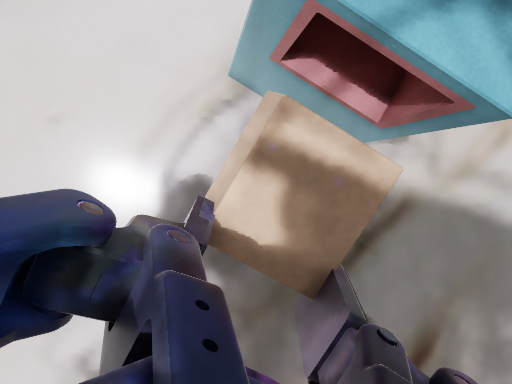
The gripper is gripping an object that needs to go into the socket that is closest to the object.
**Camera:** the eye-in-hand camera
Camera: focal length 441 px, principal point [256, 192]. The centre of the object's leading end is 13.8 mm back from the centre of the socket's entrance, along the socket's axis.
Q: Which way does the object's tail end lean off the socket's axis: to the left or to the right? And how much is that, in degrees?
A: left, 2.4°

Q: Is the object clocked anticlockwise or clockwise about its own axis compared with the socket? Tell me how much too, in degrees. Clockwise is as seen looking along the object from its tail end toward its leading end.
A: clockwise, 2.9°

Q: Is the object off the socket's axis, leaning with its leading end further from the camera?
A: no

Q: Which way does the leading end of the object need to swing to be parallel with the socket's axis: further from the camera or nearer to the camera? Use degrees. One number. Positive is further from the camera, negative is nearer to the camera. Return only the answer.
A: +11.5

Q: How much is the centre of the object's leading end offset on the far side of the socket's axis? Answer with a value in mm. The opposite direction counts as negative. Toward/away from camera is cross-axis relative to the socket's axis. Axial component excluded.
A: +11

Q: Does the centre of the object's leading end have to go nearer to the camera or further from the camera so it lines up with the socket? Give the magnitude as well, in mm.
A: nearer, 11 mm

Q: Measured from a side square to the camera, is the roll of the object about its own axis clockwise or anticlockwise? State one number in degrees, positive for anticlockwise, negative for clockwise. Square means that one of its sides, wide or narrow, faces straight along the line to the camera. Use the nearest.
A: -14.3

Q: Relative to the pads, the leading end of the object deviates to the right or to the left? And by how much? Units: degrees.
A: right, 2.7°

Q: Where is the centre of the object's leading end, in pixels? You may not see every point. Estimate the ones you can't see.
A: [327, 123]

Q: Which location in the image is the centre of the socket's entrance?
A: [353, 78]

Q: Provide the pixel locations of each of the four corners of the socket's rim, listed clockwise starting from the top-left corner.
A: [317, 11], [455, 102], [377, 123], [279, 61]

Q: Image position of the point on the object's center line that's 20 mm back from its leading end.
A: [295, 174]

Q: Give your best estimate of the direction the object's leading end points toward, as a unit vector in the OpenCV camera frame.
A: [0.51, -0.84, -0.18]

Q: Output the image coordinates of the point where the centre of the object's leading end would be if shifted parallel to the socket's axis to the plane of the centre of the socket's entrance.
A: [347, 88]

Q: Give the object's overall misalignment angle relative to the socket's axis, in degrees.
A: 11.8°

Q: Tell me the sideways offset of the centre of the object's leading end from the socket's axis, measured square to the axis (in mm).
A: 11 mm
